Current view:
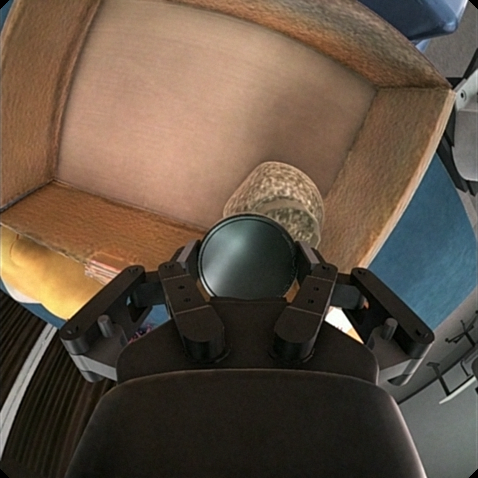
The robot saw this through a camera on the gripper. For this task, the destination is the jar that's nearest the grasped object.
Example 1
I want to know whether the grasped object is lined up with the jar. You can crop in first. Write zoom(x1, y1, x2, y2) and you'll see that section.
zoom(110, 70, 390, 350)
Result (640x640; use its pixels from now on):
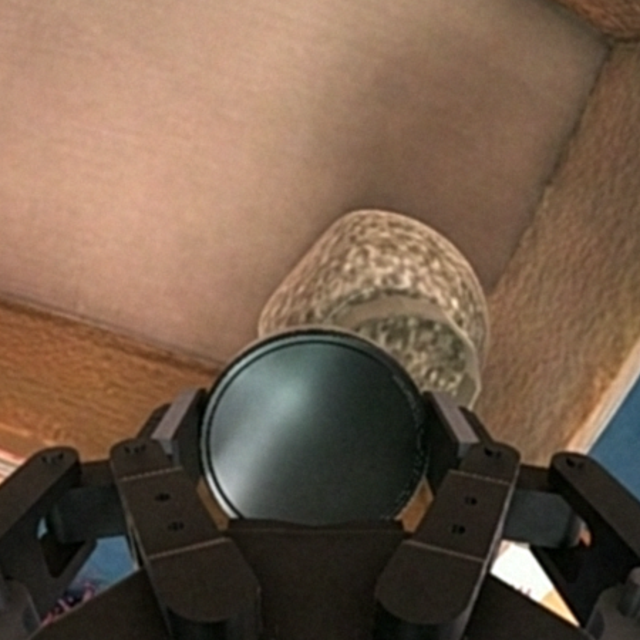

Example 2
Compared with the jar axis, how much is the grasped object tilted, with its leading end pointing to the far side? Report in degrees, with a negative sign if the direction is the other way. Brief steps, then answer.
If it were straight, the grasped object would be seen about 35° from end-on
It's seen about 17° from end-on
Its tail end leans 35 - 17 = 18° to the near side, so its leading end points to the far side
So: 18
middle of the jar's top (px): (398, 391)
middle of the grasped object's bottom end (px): (313, 431)
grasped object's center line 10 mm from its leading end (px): (314, 442)
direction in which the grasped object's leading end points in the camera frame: [0.02, -0.21, 0.98]
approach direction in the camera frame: [-0.02, -0.50, 0.86]
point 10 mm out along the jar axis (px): (404, 407)
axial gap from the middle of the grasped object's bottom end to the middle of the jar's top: 18.3 mm
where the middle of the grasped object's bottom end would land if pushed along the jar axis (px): (310, 400)
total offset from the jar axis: 29.8 mm
